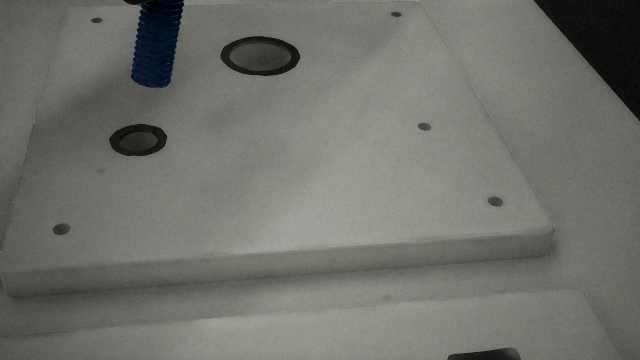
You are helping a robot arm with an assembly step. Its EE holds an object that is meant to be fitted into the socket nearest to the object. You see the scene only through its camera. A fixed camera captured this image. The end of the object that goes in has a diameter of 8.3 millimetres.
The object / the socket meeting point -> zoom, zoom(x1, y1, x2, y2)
zoom(80, 0, 330, 250)
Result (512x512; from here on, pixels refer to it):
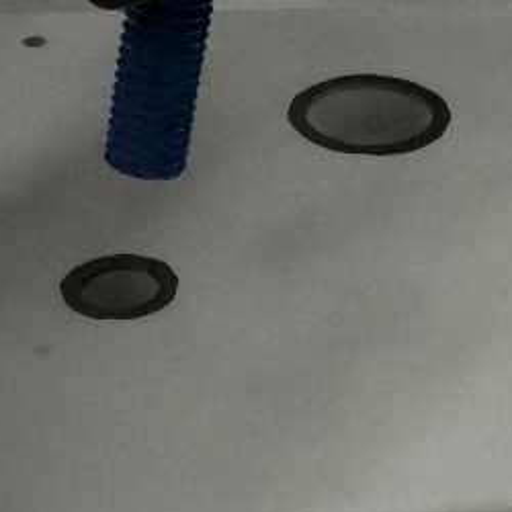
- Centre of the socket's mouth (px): (120, 285)
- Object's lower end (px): (144, 164)
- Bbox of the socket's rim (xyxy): [80, 263, 159, 309]
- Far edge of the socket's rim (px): (118, 263)
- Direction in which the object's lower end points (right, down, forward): [-0.26, 0.83, 0.49]
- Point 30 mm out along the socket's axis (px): (90, 42)
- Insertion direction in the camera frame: [-0.06, 0.78, 0.62]
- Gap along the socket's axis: 18.2 mm
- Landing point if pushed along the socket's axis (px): (159, 306)
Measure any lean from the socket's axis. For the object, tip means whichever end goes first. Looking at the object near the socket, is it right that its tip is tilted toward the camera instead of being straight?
Yes
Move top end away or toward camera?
toward
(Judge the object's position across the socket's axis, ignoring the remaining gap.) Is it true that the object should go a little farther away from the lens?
Yes
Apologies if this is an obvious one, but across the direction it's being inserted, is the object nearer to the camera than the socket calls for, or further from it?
nearer
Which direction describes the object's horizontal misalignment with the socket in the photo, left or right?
Right
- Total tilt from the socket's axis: 14.4°
